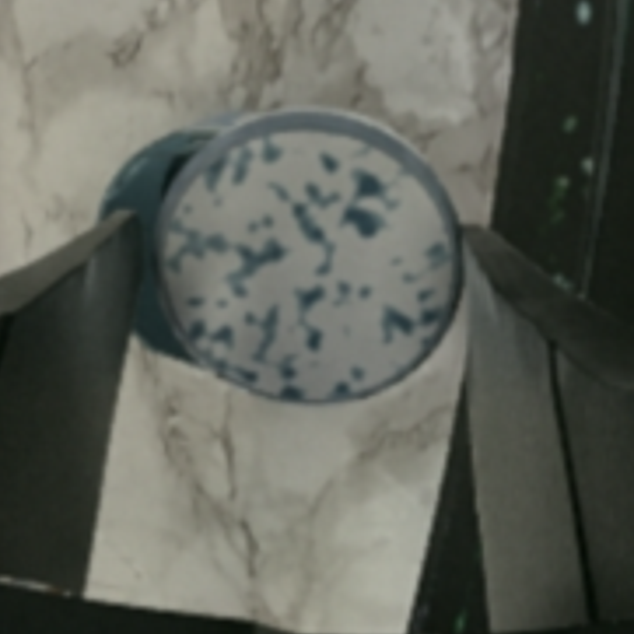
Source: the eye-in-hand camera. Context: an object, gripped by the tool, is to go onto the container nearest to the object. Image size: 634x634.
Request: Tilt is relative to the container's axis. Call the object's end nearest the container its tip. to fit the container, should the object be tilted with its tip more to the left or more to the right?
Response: right

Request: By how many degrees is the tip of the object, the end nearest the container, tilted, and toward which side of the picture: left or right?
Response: 3.3° to the left
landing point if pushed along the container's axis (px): (317, 237)
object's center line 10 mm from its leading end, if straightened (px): (304, 270)
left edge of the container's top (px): (91, 256)
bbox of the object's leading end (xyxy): [163, 106, 460, 387]

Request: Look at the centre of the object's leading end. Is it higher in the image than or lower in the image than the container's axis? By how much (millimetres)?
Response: higher, 7.3 mm

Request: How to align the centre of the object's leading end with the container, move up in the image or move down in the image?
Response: down
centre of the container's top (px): (200, 262)
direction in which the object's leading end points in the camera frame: [0.03, -0.19, 0.98]
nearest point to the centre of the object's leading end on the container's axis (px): (183, 282)
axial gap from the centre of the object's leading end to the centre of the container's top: 15.0 mm
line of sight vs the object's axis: 19.4°
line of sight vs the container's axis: 23.4°
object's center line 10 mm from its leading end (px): (307, 272)
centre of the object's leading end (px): (309, 256)
